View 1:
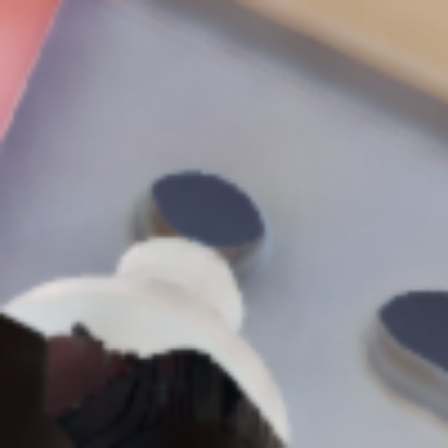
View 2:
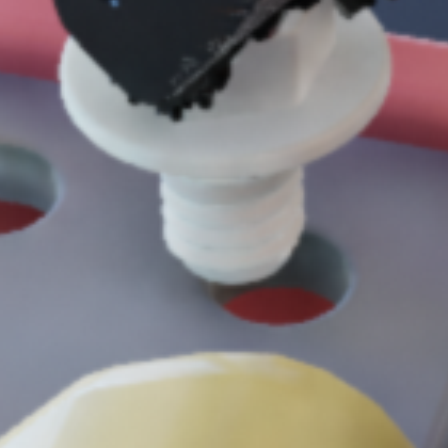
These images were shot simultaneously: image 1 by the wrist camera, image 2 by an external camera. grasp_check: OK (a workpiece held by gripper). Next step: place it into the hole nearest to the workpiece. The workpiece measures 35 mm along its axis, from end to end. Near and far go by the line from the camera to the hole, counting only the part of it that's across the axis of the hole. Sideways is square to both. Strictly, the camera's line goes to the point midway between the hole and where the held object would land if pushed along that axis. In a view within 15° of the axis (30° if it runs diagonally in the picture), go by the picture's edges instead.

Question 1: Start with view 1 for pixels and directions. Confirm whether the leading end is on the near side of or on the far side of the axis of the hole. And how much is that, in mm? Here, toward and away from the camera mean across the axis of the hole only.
Far side, 5 mm
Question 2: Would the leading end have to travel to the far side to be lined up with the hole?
No
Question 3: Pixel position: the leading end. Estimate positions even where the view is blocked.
(179, 281)
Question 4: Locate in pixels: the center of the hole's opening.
(198, 232)
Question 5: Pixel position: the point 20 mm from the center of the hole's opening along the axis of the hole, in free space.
(154, 338)
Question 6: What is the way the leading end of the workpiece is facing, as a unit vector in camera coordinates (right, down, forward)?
[0.20, -0.39, 0.90]
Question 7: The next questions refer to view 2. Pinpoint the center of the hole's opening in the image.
(278, 273)
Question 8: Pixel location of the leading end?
(235, 243)
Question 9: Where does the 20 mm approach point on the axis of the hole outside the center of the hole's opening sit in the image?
(273, 131)
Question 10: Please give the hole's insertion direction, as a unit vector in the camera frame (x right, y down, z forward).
[0.08, 0.79, 0.60]
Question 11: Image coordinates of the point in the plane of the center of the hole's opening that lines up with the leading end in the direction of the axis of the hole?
(237, 268)
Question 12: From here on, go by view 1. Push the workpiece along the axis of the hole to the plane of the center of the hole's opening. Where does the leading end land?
(187, 263)
